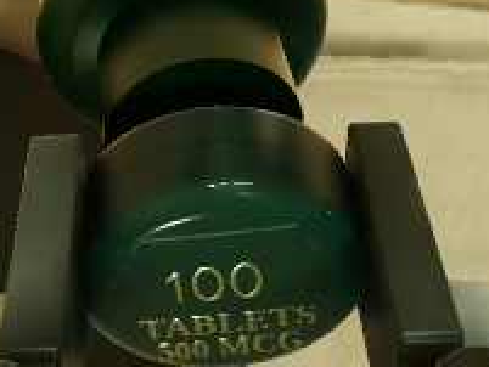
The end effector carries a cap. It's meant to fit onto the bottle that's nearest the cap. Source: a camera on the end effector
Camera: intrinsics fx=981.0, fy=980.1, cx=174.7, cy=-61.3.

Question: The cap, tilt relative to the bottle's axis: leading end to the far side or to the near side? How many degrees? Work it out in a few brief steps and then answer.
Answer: If it were straight, the cap would be seen about 49° from end-on
It's seen about 51° from end-on
Its rear end leans 51 - 49 = 2° to the far side, so its leading end points to the near side
So: Near side, 2°

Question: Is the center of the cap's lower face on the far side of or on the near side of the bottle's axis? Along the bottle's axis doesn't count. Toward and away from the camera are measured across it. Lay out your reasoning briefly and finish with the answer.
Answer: Leading end at (215, 199), bottle at (204, 135)
Gap along the axis ≈ 9.9 mm
Pushed straight on, it lands at (205, 149)
Its miss has a component of 13.7 px to the far side
Scale that way ≈ 4.63 px/mm
Offset = 13.7 / 4.63 = 3.0 mm
So: Far side

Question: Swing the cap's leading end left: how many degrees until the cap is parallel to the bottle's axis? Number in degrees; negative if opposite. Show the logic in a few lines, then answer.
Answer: Leading end at (215, 199)
10 mm back along its center line: (221, 257)
If it were straight, that would be at (226, 255)
The difference has a component of 5.6 px left
At about 7.3 px/mm, that's 5.6 / 7.3 = 0.8 mm
Its rear end leans asin(0.8 / 10) = 5° that way, so its leading end points right
So: 5

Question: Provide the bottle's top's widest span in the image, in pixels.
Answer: 203 px

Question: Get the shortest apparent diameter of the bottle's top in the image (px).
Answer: 143 px

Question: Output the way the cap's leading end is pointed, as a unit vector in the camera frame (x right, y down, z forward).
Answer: [-0.04, -0.58, 0.81]

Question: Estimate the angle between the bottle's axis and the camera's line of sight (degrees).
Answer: 46°

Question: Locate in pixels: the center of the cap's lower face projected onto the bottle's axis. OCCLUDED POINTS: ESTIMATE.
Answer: (214, 185)
